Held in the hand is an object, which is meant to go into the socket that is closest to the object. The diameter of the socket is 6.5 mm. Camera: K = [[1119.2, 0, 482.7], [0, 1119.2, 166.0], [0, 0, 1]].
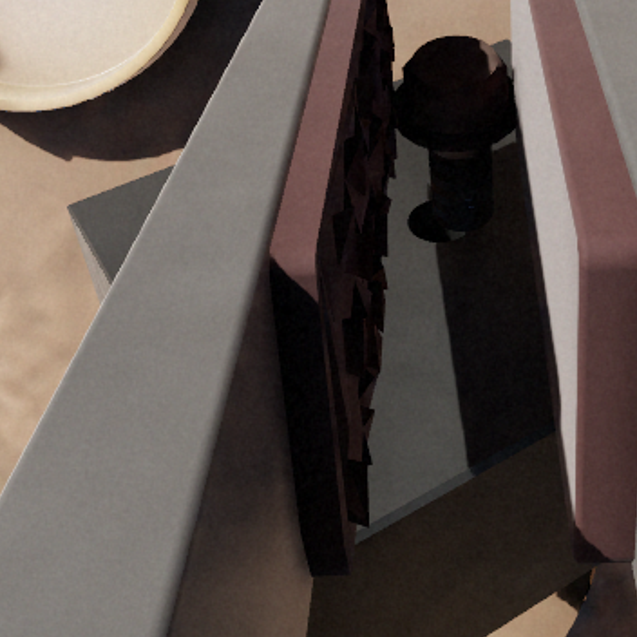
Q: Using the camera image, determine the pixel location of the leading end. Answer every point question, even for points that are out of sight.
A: (463, 214)
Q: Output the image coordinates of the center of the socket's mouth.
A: (440, 220)
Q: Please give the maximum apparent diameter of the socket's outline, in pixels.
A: 66
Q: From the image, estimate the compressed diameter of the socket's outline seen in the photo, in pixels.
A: 43
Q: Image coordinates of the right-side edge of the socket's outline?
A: (473, 218)
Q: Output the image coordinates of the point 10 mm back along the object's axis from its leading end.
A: (458, 135)
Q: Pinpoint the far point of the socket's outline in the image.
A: (439, 198)
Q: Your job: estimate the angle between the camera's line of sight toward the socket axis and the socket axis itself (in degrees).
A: 49
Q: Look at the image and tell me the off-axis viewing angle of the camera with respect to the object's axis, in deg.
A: 45
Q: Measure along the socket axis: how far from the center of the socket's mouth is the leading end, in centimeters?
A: 0.25 cm
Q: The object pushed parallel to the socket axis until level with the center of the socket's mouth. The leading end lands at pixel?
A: (464, 233)
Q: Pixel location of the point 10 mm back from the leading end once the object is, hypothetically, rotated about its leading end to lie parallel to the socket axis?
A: (459, 130)
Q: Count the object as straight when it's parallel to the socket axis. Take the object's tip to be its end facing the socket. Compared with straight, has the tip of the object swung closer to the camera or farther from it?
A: farther
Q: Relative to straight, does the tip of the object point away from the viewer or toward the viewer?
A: away
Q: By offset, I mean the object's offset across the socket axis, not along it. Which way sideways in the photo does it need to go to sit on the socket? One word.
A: left
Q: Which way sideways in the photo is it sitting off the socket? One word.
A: right
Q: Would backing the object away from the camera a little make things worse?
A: No
